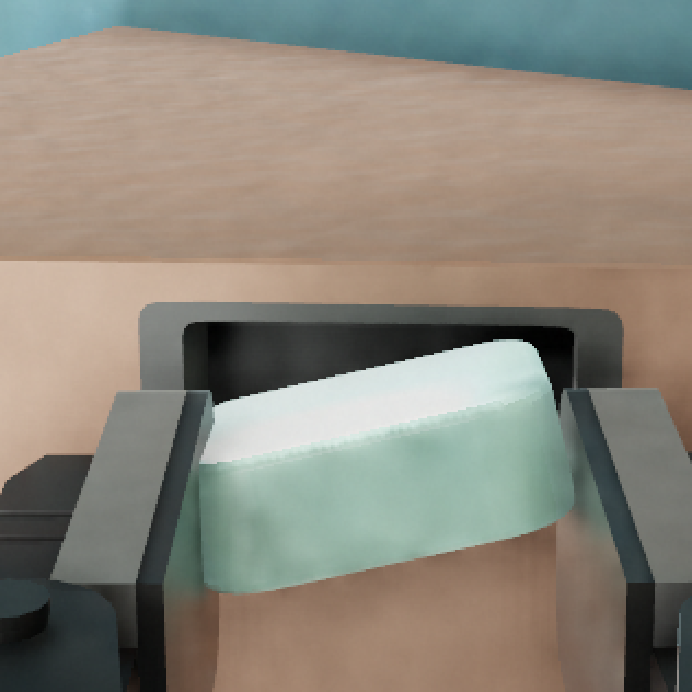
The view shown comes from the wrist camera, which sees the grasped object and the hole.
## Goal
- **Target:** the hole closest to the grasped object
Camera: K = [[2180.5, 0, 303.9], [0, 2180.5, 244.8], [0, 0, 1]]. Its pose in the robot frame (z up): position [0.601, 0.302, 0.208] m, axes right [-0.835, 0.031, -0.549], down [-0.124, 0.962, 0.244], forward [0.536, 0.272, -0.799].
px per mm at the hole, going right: 12.7
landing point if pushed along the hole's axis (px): (377, 413)
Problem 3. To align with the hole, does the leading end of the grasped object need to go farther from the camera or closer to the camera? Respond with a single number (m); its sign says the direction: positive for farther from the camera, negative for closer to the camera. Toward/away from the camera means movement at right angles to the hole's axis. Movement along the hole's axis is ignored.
-0.0006
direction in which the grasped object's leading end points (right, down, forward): [0.03, -0.11, 0.99]
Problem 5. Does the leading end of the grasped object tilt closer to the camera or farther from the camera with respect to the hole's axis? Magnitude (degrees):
10° farther
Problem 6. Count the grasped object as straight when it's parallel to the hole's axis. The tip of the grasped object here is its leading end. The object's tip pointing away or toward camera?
away
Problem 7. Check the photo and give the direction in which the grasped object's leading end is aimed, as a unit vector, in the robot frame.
[0.52, 0.16, -0.84]
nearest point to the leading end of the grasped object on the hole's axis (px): (375, 424)
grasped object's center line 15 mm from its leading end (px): (373, 472)
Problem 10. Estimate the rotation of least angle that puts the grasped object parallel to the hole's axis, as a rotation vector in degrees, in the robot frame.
[-8, 4, -4]
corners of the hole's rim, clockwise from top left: (181, 320), (578, 326), (574, 493), (187, 484)
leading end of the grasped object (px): (374, 430)
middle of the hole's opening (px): (378, 407)
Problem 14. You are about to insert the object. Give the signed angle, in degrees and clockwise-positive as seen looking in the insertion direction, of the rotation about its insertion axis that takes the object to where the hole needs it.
+13°
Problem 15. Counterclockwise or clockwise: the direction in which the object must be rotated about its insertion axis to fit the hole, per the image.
clockwise
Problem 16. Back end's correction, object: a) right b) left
b
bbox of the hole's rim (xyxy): [181, 320, 578, 493]
